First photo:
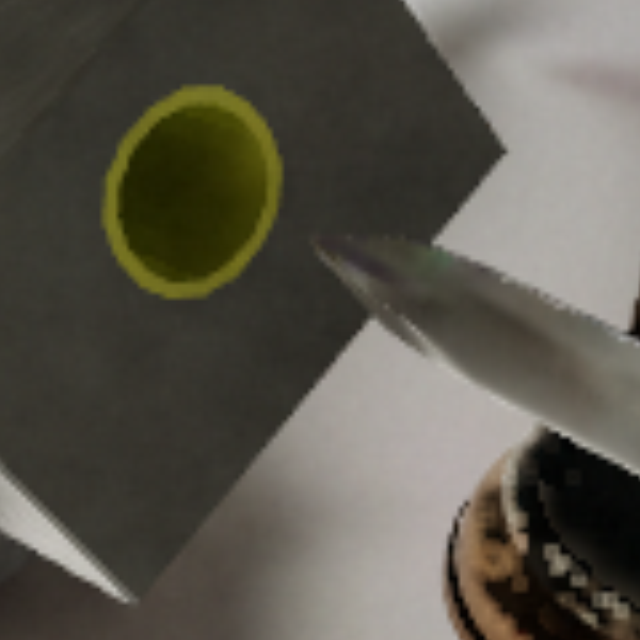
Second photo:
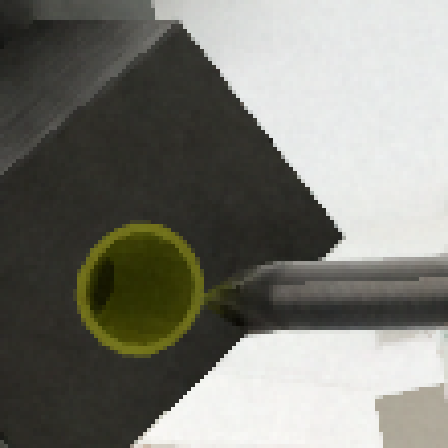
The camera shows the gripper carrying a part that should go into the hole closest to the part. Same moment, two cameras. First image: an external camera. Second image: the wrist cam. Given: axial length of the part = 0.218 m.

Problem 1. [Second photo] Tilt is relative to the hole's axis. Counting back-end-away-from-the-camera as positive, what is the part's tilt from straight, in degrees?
-2 degrees
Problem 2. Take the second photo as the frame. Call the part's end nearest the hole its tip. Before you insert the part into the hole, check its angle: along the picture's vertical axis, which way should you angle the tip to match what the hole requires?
Up
